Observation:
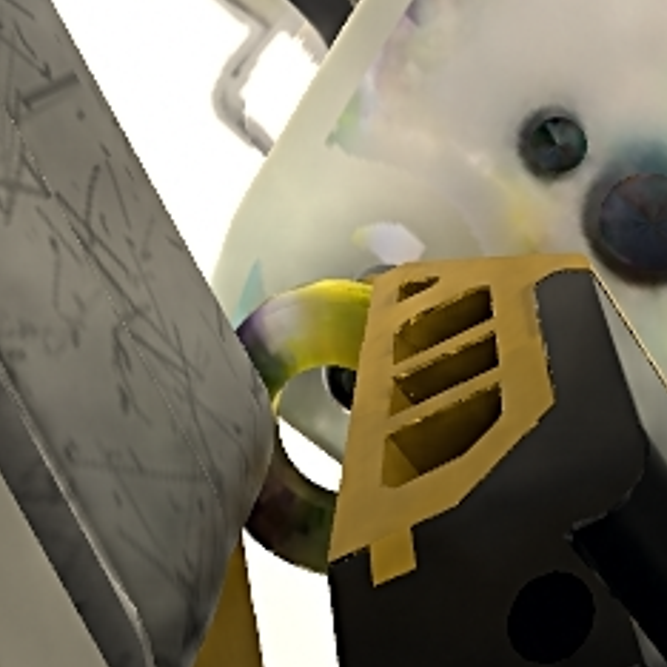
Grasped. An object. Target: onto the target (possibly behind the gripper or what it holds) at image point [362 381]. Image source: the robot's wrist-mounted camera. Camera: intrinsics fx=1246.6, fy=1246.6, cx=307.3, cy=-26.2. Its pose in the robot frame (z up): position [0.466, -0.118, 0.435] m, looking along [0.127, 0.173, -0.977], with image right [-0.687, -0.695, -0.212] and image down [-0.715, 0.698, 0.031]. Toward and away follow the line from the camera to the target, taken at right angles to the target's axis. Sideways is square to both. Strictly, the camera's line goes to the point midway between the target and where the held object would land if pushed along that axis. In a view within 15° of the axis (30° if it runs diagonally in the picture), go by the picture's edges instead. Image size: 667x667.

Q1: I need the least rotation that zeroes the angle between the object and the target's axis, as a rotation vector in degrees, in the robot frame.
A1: [0, 0, 0]

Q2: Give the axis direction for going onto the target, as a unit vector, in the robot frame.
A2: [0.00, 0.00, -1.00]

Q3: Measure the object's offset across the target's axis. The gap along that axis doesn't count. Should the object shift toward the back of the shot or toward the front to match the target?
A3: Toward the front

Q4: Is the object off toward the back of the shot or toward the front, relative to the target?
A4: Toward the back
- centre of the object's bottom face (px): (340, 421)
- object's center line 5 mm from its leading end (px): (333, 436)
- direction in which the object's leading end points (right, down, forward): [0.21, -0.03, 0.98]
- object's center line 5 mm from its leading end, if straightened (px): (333, 436)
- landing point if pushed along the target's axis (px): (353, 396)
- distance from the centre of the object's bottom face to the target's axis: 3 mm
